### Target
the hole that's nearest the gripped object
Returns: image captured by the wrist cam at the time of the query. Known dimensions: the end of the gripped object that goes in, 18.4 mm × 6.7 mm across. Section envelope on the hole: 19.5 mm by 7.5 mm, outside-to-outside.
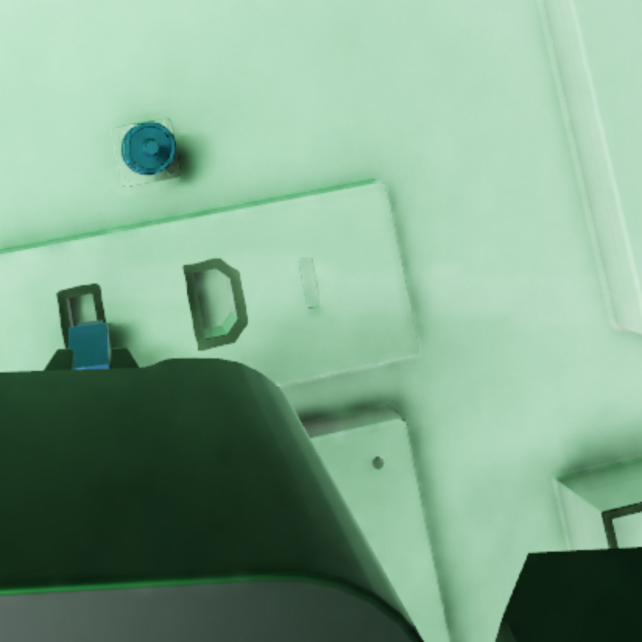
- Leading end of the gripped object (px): [94, 356]
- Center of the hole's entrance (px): [85, 331]
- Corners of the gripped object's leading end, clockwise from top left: [77, 322], [102, 319], [110, 390], [85, 393]
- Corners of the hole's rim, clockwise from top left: [65, 298], [92, 292], [104, 364], [77, 370]
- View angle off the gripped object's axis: 16°
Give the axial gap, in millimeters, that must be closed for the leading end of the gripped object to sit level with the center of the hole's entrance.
Can't tell exactly from nearly end-on: roughly 2 to 24 mm. A look from the side would settle it.
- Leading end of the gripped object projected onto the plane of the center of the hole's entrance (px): [94, 349]
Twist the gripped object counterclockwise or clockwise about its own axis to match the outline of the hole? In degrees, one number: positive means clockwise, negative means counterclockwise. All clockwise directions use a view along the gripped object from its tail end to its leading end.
-3
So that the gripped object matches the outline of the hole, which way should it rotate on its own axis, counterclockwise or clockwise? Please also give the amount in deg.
3° counterclockwise
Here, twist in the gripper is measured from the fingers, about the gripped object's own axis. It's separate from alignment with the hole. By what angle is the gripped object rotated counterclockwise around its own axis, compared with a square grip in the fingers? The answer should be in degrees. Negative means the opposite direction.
6
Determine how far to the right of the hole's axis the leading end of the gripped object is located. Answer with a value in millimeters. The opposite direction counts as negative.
2.6
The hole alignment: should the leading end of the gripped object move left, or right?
Left
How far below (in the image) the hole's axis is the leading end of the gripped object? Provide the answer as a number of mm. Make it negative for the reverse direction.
4.8
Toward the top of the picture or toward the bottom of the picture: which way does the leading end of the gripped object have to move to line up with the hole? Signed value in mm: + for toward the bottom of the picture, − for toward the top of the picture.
-4.8
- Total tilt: 1°
